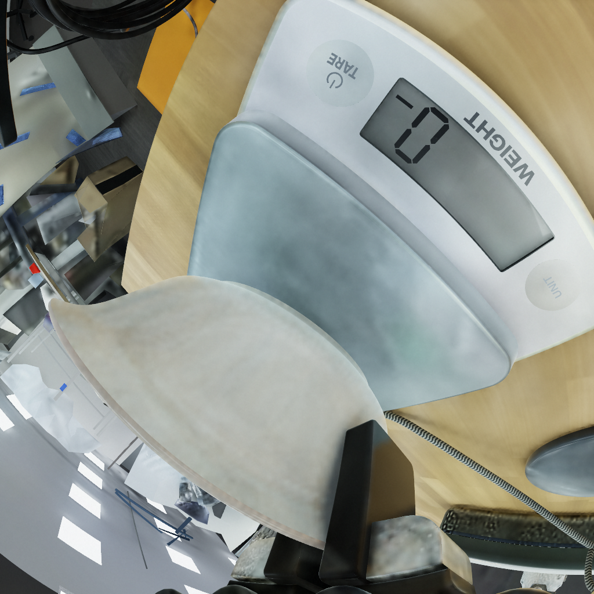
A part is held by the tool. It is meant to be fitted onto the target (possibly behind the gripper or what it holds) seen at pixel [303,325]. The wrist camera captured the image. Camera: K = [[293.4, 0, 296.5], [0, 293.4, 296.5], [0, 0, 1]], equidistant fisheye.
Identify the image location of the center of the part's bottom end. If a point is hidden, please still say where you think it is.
(283, 350)
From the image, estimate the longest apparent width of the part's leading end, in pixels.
193 px
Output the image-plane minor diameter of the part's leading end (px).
63 px
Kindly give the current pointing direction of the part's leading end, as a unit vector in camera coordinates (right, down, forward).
[0.54, -0.70, 0.46]
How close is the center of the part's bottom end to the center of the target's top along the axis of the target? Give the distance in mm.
22 mm
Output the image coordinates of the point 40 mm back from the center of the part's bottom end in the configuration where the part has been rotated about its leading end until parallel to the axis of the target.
(227, 424)
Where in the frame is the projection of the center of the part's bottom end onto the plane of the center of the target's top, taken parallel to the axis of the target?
(308, 316)
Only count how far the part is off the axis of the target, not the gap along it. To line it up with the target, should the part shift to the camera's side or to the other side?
the other side
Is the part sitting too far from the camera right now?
No
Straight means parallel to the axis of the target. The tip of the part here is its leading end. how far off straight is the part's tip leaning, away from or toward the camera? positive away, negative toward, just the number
-7°
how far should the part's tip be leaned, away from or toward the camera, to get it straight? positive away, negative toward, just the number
+7°
